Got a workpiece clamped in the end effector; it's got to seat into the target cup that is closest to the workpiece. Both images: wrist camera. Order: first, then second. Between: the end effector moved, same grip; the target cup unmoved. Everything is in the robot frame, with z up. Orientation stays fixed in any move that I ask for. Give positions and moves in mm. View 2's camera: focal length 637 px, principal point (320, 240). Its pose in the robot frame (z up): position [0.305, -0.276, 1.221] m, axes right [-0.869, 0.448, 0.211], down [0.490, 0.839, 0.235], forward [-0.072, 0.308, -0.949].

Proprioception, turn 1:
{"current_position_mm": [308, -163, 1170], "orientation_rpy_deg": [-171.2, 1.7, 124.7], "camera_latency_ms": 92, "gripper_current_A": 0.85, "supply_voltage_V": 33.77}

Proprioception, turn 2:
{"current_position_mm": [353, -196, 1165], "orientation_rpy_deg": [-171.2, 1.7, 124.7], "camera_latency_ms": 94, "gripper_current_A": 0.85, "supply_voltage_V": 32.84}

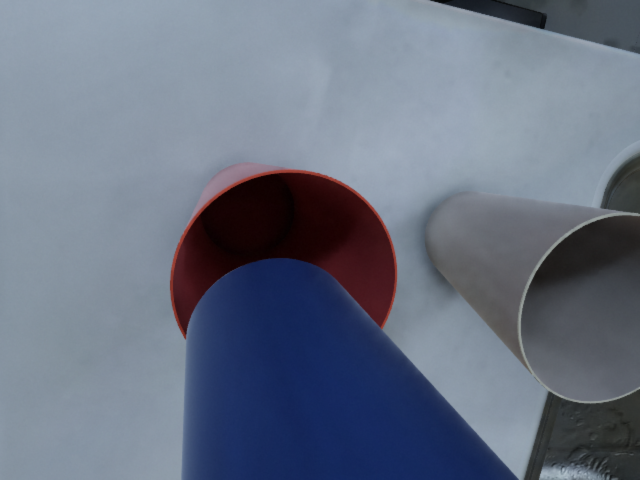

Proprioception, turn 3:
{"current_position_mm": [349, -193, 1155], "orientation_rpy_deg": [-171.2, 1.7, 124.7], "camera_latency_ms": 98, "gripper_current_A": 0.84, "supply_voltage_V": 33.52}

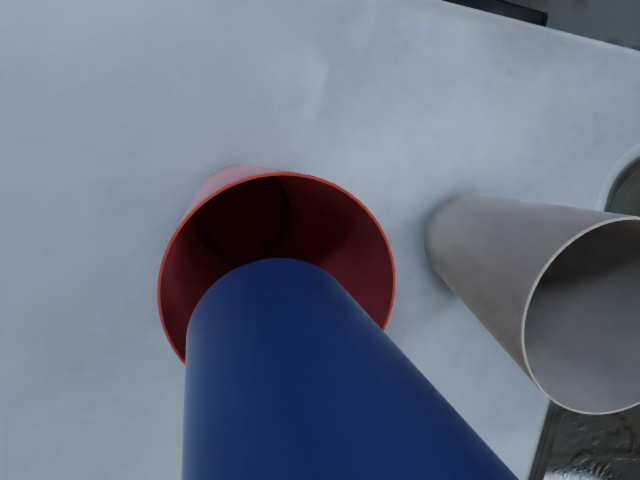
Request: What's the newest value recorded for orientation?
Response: [-171.2, 1.7, 124.7]
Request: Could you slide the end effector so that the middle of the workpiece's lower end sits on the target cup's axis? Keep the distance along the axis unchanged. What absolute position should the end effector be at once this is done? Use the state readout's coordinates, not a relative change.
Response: [339, -199, 1155]
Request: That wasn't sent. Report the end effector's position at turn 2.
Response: [353, -196, 1165]
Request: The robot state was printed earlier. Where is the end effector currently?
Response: [349, -193, 1155]
